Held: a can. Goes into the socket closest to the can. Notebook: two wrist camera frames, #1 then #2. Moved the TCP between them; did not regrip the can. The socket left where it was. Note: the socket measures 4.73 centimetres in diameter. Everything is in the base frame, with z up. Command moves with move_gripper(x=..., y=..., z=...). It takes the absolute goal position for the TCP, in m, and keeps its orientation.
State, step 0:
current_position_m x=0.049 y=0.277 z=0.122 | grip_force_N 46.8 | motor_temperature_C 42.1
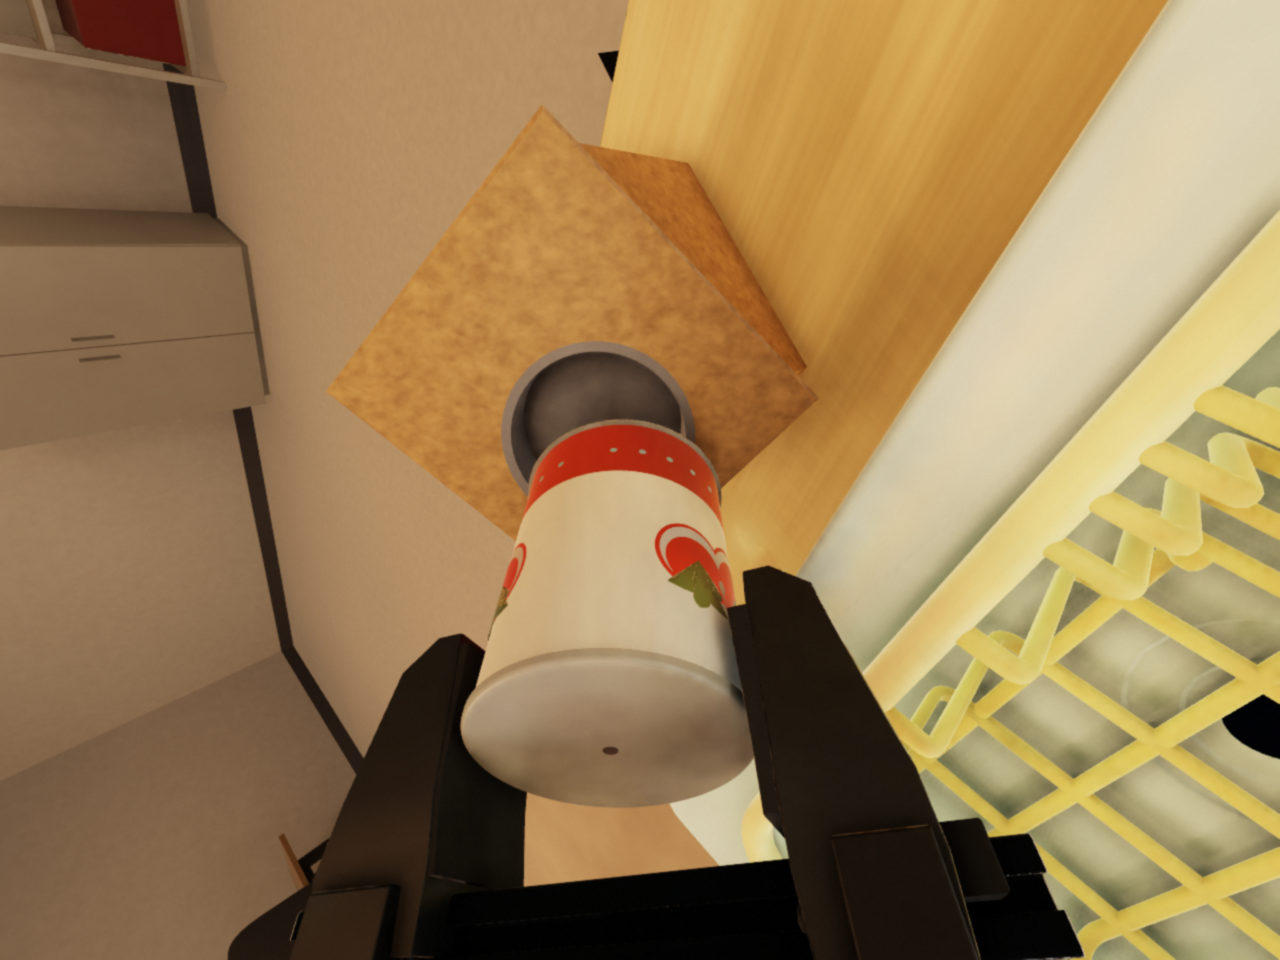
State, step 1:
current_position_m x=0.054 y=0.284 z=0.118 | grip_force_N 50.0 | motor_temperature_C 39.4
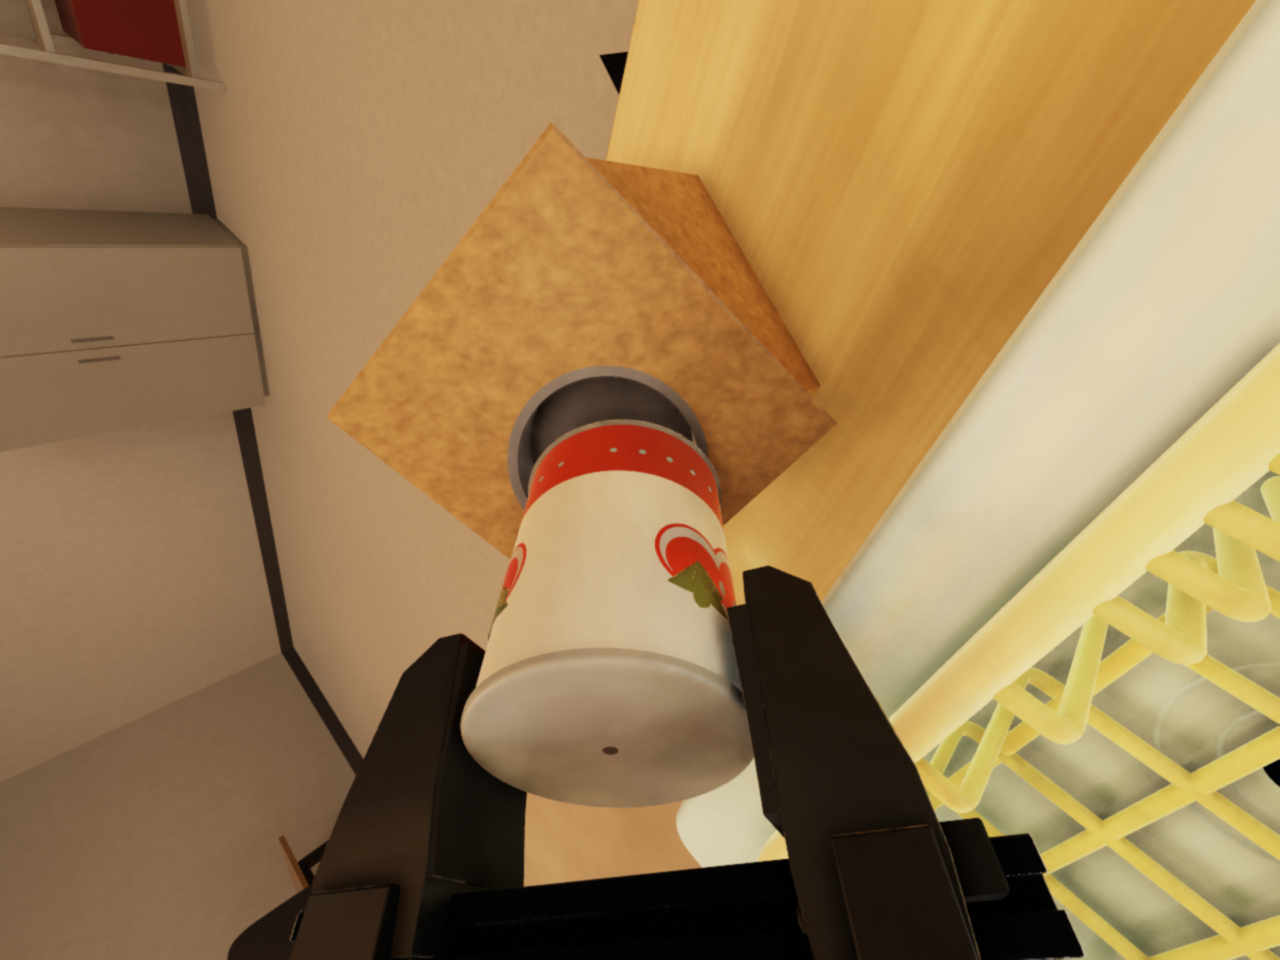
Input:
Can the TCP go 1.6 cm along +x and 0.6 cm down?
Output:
move_gripper(x=0.070, y=0.284, z=0.112)
